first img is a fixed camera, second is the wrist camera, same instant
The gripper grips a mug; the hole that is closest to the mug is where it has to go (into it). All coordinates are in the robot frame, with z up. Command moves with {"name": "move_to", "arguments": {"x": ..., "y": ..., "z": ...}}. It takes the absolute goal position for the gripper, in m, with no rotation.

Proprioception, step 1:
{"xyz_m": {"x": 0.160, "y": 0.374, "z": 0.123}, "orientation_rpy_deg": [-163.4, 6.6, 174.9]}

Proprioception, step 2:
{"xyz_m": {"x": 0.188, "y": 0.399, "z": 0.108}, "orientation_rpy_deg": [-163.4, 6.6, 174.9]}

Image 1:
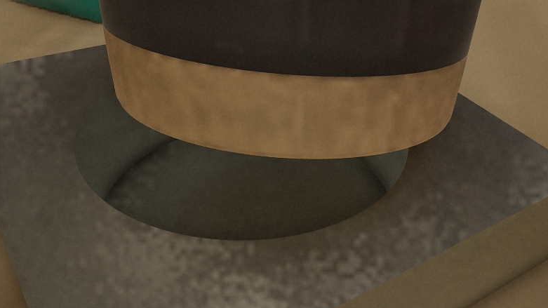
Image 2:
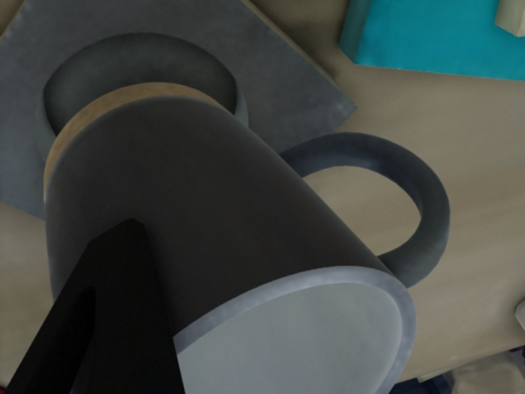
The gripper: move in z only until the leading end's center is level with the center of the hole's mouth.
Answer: {"name": "move_to", "arguments": {"x": 0.188, "y": 0.399, "z": 0.096}}
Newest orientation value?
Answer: [-163.4, 6.6, 174.9]
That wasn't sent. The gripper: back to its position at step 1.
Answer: {"name": "move_to", "arguments": {"x": 0.160, "y": 0.374, "z": 0.123}}
